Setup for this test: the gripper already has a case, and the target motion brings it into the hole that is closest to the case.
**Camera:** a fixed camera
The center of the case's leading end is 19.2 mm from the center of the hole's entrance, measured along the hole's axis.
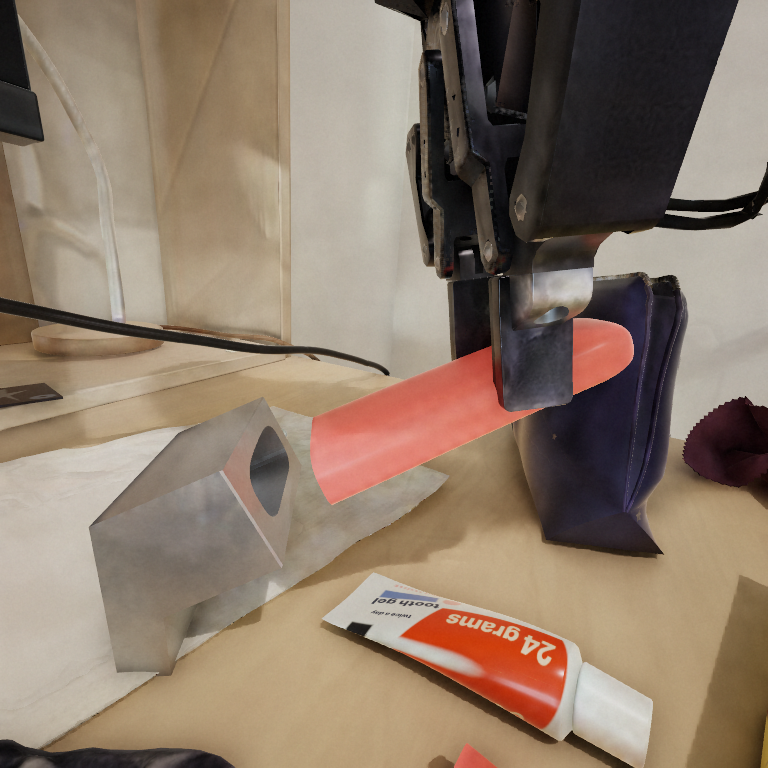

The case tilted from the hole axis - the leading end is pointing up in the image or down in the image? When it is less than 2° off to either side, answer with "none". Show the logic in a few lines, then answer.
Leading end at (321, 455)
50 mm back along its center line: (455, 397)
If it were straight, that would be at (456, 398)
The difference has a component of 0.4 px up in the image
At about 2.96 px/mm, that's 0.4 / 2.96 = 0.1 mm
Its rear end leans asin(0.1 / 50) = 0° that way
Final answer: none
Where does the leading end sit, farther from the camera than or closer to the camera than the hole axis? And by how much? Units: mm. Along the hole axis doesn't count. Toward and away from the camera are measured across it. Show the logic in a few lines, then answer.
Leading end at (321, 455), hole at (271, 465)
Gap along the axis ≈ 19.2 mm
Pushed straight in, it lands at (270, 477)
Its miss has a component of 5.3 px closer to the camera
Scale that way ≈ 1.07 px/mm
Offset = 5.3 / 1.07 = 5.0 mm
Final answer: Closer, 5.0 mm
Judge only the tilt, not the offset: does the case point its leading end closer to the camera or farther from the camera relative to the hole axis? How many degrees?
0°
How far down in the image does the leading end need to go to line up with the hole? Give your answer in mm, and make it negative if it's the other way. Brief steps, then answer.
Leading end at (321, 455), hole at (271, 465)
Gap along the axis ≈ 19.2 mm
Pushed straight in, it lands at (270, 477)
Its miss has a component of 10.6 px down in the image
Scale that way ≈ 2.87 px/mm
Offset = 10.6 / 2.87 = 3.7 mm
Final answer: -3.7
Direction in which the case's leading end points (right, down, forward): [-0.92, 0.40, 0.01]
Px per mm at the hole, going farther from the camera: 1.0
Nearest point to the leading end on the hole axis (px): (320, 444)
